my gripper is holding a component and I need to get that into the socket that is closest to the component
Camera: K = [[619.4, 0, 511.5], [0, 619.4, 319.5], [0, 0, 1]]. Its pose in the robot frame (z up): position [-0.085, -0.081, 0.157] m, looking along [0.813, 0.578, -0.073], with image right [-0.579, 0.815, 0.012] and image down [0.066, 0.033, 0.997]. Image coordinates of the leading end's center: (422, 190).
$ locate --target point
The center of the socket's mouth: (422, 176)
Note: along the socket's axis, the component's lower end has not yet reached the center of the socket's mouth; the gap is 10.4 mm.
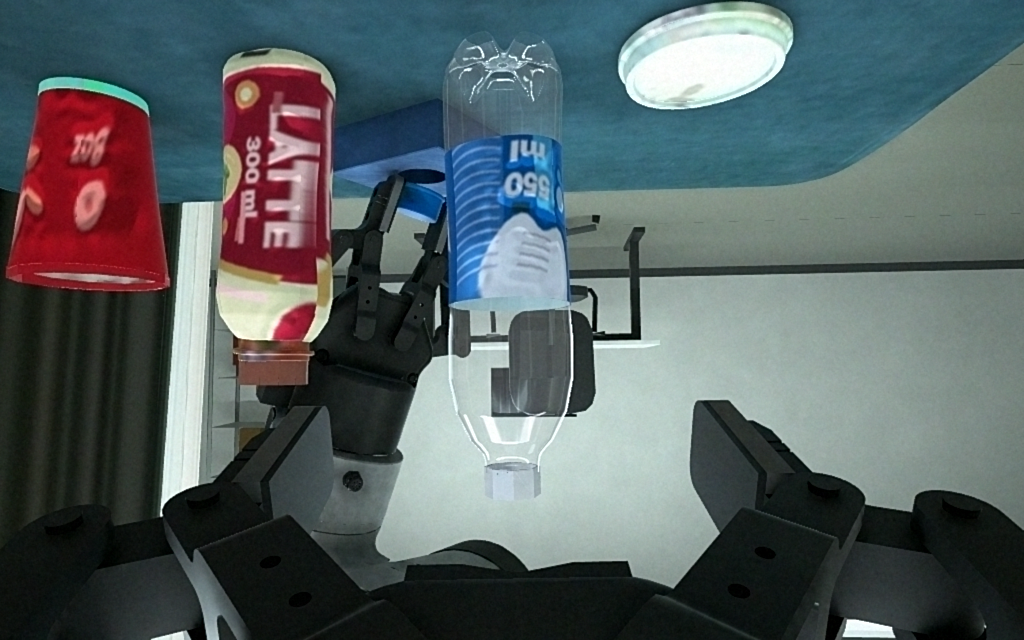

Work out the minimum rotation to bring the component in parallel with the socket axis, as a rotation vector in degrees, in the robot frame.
[-14, -11, 0]

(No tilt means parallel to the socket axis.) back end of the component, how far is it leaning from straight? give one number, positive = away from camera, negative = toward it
+3°

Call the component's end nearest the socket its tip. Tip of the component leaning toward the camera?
Yes

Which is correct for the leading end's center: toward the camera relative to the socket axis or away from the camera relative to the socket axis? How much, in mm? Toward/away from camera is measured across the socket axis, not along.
Unclear from this view: probably between 11.0 mm toward and 1.0 mm toward. I'd look again from closer, or from another side.

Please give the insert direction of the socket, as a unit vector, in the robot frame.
[0.00, 0.00, -1.00]

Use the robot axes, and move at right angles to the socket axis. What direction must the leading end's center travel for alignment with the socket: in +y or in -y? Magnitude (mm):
1.4 mm +y

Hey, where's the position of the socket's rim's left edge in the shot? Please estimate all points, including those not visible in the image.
(396, 175)

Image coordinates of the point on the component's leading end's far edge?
(422, 195)

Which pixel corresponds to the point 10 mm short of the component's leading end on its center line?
(417, 204)

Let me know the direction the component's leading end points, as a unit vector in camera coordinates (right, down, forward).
[0.30, -0.95, 0.06]

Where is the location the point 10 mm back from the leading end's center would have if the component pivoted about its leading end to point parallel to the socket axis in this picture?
(422, 205)

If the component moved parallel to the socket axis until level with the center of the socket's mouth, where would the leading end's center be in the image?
(422, 175)
